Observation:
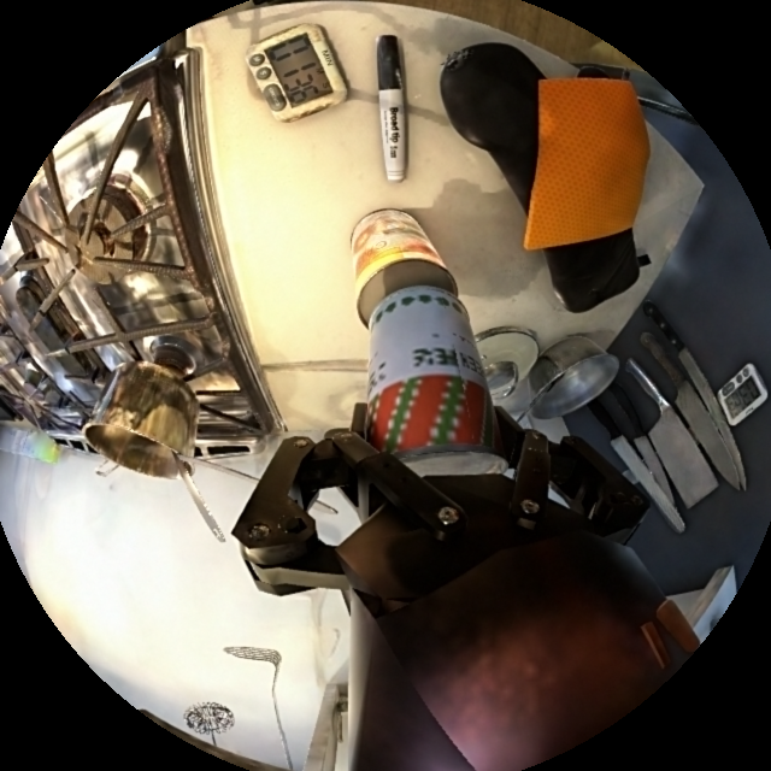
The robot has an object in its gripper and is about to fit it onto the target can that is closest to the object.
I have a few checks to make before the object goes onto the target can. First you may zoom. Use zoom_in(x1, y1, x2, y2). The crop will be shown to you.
zoom_in(240, 220, 580, 560)
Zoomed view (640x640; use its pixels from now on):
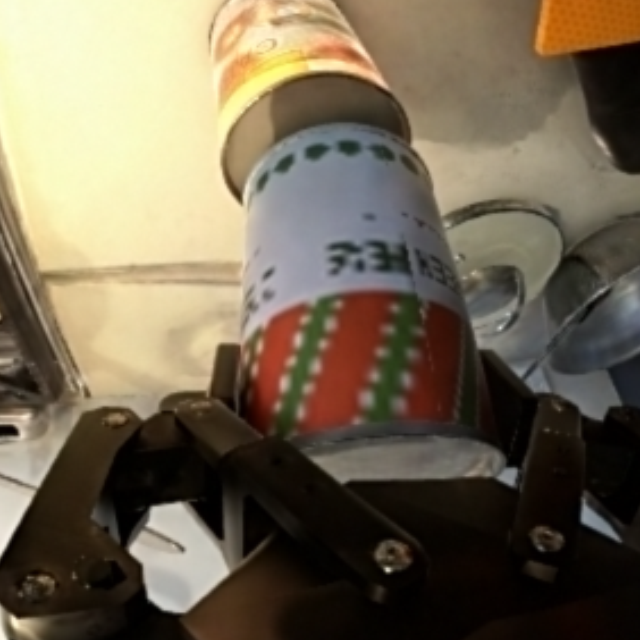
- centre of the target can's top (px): (319, 158)
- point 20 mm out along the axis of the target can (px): (330, 192)
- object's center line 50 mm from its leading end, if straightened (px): (370, 303)
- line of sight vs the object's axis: 42°
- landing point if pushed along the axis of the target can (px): (334, 186)
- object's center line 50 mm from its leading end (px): (351, 302)
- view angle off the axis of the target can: 40°
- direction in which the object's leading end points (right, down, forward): [0.00, -0.80, 0.60]
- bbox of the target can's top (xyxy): [220, 73, 412, 227]
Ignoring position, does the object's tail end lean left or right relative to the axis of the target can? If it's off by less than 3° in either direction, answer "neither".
left
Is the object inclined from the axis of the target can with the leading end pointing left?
no
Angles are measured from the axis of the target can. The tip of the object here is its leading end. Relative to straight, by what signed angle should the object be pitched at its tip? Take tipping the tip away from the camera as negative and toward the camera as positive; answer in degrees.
+3°
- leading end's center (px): (339, 202)
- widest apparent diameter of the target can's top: 196 px
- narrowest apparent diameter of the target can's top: 150 px
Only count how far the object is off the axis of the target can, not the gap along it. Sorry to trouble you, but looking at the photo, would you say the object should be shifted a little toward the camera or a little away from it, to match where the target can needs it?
toward
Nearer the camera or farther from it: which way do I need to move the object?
Nearer the camera.
